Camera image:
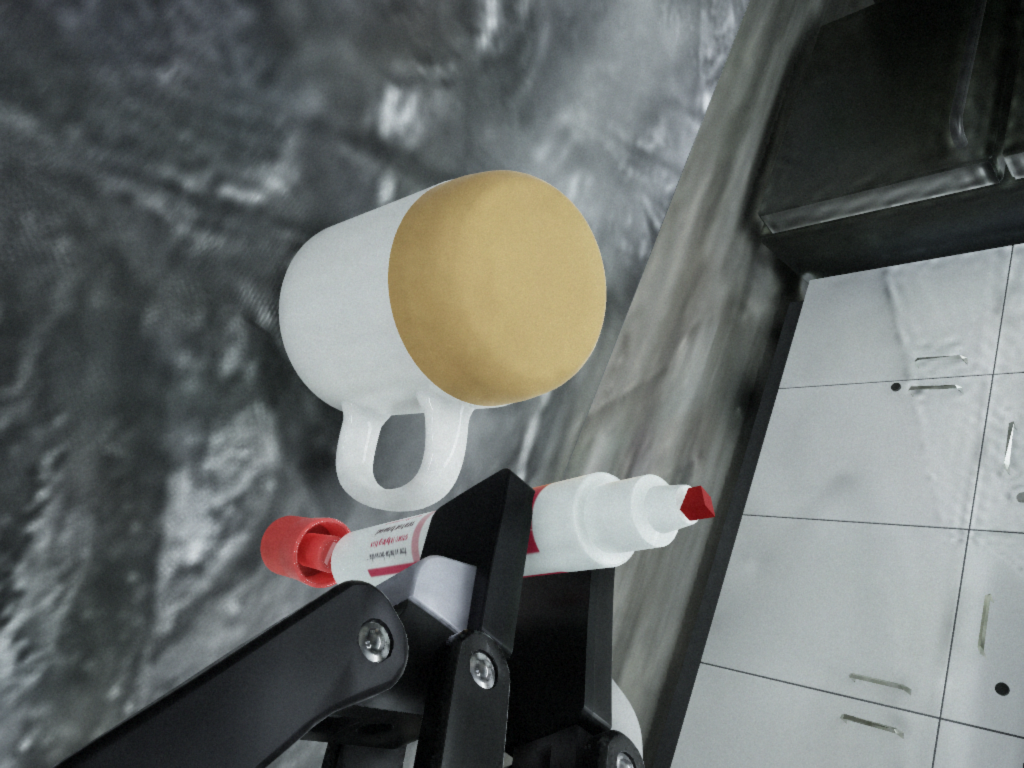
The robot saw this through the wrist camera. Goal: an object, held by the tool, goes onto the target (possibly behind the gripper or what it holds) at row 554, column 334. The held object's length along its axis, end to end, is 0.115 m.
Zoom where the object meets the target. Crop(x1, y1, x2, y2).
crop(260, 510, 420, 670)
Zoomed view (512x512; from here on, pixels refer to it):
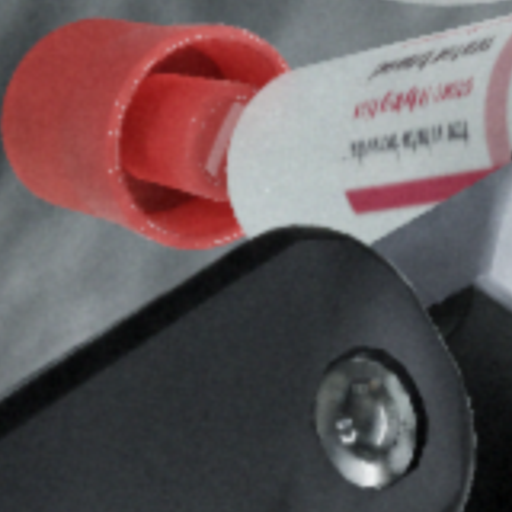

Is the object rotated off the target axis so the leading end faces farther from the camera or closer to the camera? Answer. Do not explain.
farther

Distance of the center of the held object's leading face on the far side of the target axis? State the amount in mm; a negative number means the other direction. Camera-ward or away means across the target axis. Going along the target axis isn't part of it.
5.5

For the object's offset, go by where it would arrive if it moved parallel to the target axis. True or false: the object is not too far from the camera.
False
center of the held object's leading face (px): (316, 169)
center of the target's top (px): (237, 143)
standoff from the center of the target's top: 4.1 mm
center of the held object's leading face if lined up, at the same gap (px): (262, 148)
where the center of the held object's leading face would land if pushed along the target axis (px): (291, 164)
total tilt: 11°
